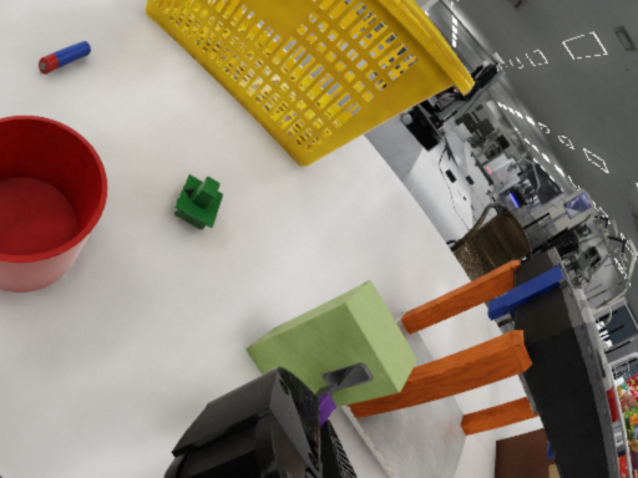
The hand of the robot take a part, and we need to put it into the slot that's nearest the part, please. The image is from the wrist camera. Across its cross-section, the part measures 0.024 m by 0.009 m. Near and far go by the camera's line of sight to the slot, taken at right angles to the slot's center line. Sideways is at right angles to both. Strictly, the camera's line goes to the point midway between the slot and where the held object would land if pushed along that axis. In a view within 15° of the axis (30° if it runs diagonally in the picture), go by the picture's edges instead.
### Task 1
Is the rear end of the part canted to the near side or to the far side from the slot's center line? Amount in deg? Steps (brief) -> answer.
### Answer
If it were straight, the part would be seen about 48° from end-on
It's seen about 43° from end-on
Its rear end leans 48 - 43 = 5° to the near side, so its leading end points to the far side
So: 5° to the near side
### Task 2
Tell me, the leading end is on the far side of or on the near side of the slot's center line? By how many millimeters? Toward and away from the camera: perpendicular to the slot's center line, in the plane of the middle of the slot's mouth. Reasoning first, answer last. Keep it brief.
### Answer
Leading end at (332, 385), slot at (346, 377)
Gap along the axis ≈ 2.3 mm
Pushed straight in, it lands at (334, 382)
Its miss has a component of 11.9 px to the far side
Scale that way ≈ 1.33 px/mm
Offset = 11.9 / 1.33 = 8.9 mm
So: 8.9 mm to the far side
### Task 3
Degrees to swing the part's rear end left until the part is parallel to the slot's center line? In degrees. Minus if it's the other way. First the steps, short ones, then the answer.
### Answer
Leading end at (332, 385)
10 mm back along its center line: (323, 395)
If it were straight, that would be at (322, 396)
The difference has a component of 0.0 px right
At about 1.98 px/mm, that's 0.0 / 1.98 = 0.0 mm
Its rear end leans asin(0.0 / 10) = 0° that way
So: 0
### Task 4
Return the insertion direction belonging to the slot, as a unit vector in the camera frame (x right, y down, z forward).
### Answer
[0.56, -0.30, 0.77]
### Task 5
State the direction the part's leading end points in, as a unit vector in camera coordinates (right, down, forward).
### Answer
[0.52, -0.24, 0.82]
